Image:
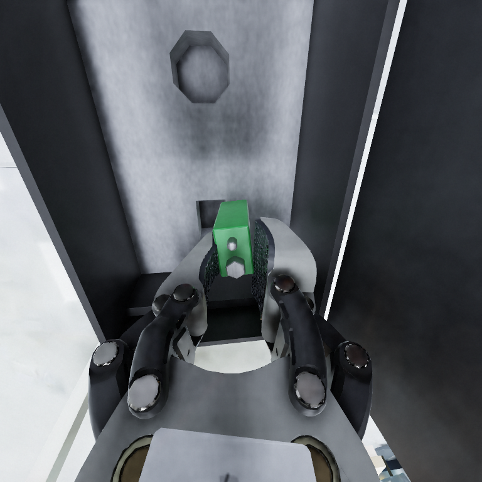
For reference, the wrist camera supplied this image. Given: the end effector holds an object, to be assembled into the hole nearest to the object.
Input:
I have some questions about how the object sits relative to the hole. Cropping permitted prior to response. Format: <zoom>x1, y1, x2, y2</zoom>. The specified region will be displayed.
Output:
<zoom>160, 140, 300, 280</zoom>
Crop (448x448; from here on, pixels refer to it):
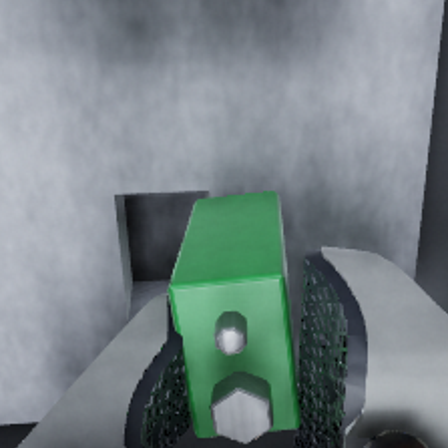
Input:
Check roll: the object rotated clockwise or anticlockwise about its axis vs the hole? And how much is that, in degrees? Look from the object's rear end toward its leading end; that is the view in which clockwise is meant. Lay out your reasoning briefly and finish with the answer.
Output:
Across its leading end, its midline runs from (203, 261) to (285, 252)
Matched to the hole, that would run from (203, 257) to (285, 256)
So it's rolled about 6° anticlockwise
Answer: anticlockwise, 6 degrees
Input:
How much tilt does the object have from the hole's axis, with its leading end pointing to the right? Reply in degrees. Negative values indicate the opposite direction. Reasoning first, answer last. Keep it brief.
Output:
Leading end at (244, 256)
50 mm back along its center line: (237, 362)
If it were straight, that would be at (273, 370)
The difference has a component of 34.7 px to the left
At about 6.0 px/mm, that's 34.7 / 6.0 = 5.8 mm
Its rear end leans asin(5.8 / 50) = 7° that way, so its leading end points to the right
Answer: 7
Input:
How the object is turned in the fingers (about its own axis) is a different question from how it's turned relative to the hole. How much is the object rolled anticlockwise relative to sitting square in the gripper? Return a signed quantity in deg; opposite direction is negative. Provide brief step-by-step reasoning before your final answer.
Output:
Across its leading end, its midline runs from (203, 261) to (285, 252)
Square in the fingers, that would run from (203, 256) to (285, 256)
So it's rolled about 7° anticlockwise
Answer: 7
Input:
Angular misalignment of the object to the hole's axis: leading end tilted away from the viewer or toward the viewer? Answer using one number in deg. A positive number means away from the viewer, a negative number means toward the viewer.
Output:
2
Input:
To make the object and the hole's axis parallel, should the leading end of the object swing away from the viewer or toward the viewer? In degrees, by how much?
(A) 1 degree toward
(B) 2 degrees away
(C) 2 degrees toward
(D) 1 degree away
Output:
C
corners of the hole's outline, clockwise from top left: (113, 194), (209, 190), (215, 318), (127, 323)
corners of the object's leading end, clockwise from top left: (193, 198), (278, 188), (291, 311), (213, 319)
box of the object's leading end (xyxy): [193, 188, 291, 319]
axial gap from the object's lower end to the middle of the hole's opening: 2.8 mm
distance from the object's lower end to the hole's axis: 17.8 mm
